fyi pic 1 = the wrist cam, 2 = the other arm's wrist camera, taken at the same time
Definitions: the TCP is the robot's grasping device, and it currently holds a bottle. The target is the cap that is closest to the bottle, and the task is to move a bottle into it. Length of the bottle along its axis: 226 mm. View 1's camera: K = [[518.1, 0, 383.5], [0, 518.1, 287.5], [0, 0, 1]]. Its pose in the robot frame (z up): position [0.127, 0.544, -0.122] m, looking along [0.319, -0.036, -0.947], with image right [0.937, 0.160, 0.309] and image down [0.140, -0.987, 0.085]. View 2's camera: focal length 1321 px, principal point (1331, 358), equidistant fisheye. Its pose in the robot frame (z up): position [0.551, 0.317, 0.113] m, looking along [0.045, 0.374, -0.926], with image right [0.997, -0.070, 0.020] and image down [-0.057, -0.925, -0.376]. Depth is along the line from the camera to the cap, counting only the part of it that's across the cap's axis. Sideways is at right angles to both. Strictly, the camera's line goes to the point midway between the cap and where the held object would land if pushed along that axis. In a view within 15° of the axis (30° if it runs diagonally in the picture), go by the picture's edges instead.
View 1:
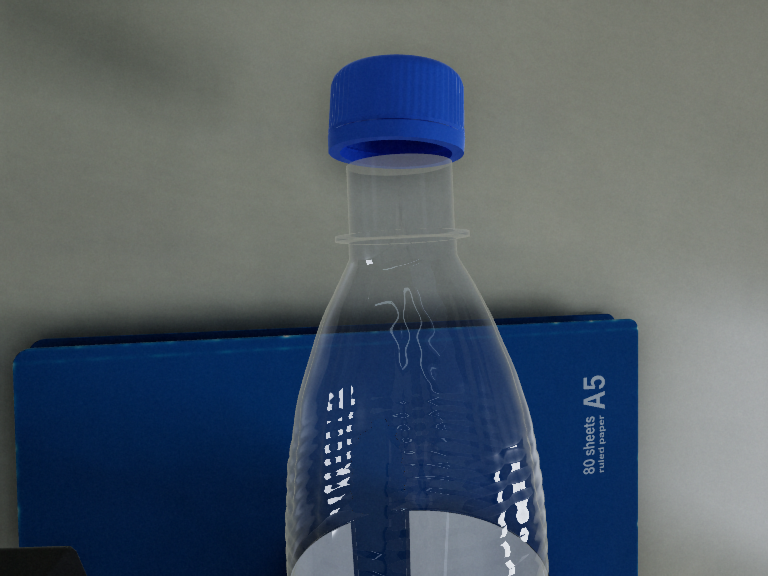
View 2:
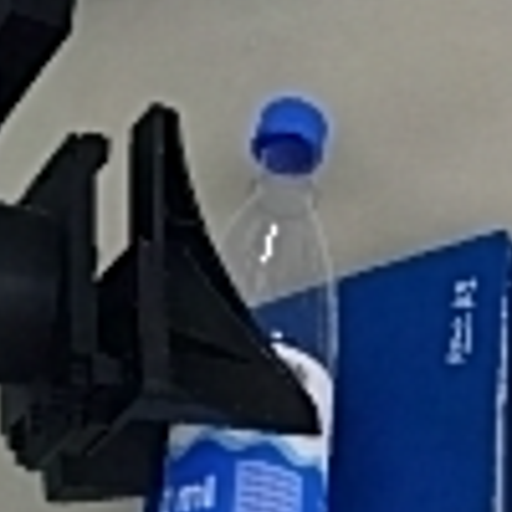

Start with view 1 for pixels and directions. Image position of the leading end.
(398, 165)
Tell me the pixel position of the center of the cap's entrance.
(396, 154)
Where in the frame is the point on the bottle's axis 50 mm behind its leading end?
(408, 374)
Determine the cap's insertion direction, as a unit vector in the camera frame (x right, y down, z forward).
[0.02, -1.00, -0.02]
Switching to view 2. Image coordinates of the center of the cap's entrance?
(286, 153)
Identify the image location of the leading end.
(290, 159)
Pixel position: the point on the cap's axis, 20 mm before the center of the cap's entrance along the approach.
(276, 195)
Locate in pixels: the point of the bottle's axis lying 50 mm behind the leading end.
(271, 265)
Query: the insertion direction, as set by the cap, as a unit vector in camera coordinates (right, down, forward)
[-0.20, -0.88, 0.42]
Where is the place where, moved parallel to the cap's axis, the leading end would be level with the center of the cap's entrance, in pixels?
(291, 155)
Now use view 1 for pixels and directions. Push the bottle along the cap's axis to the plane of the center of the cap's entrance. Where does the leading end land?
(399, 157)
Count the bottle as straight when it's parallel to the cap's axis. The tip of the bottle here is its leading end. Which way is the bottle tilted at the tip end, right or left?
Left
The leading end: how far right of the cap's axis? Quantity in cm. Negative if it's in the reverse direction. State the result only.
0.07
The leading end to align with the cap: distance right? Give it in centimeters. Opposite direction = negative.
-0.07
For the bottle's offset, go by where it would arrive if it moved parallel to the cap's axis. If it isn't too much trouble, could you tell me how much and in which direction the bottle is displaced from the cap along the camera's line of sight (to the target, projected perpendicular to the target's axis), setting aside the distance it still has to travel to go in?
2.6 mm away from the camera
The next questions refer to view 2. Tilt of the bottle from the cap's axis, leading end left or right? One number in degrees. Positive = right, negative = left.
-2.3
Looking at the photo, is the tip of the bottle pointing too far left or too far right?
It's pointing too far left.
